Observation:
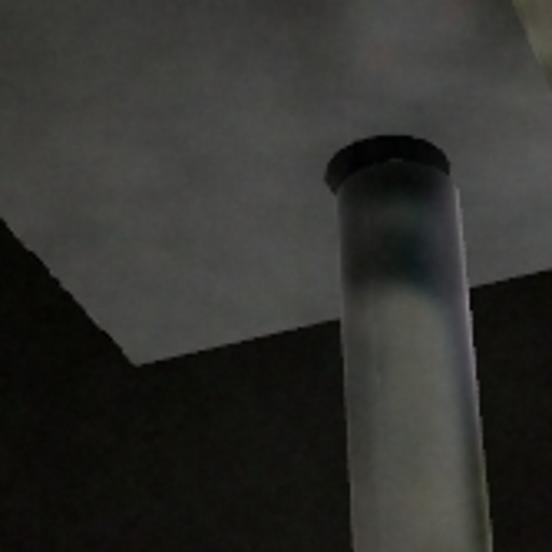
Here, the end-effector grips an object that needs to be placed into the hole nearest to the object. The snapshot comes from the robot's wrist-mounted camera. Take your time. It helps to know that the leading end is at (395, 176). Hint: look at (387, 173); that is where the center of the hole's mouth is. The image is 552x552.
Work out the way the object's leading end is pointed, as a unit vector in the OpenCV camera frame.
[-0.06, -0.84, 0.54]
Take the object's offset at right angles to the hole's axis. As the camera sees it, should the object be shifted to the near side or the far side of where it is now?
the far side
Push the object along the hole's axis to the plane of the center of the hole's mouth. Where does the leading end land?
(392, 143)
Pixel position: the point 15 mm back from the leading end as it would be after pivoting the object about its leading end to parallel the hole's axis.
(408, 347)
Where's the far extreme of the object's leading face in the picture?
(397, 207)
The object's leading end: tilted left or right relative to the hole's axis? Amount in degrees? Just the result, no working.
0°
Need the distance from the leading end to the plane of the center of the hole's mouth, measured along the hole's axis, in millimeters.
3.1
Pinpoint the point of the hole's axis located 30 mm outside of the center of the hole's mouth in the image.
(415, 524)
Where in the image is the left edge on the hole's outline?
(324, 178)
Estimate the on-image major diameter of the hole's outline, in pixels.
125
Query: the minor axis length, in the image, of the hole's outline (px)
74
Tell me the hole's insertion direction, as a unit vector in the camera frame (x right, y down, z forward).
[-0.06, -0.84, 0.54]
